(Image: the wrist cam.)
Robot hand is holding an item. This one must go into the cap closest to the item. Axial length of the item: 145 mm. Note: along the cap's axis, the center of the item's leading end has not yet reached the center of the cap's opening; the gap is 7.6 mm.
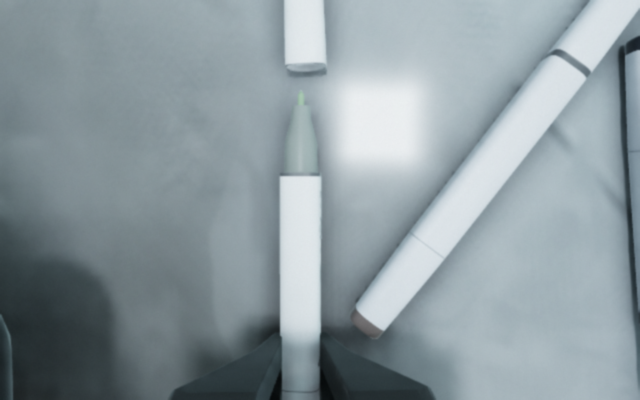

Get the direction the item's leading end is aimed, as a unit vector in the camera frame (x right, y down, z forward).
[0.00, -1.00, -0.05]

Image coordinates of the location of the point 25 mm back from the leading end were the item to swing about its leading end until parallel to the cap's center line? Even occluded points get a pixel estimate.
(303, 159)

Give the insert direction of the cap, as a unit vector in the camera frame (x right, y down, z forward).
[-0.03, -1.00, -0.06]

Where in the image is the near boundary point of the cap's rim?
(306, 63)

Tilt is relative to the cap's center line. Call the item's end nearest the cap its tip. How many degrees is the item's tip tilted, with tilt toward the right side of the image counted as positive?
2°

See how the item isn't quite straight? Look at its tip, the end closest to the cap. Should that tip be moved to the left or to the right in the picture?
Left

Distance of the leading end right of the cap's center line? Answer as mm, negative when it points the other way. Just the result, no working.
-2.1

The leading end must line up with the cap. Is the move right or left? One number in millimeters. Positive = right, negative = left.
2.1

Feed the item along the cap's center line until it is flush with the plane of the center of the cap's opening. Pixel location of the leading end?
(300, 67)

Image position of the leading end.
(301, 89)

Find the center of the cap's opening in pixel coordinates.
(306, 67)
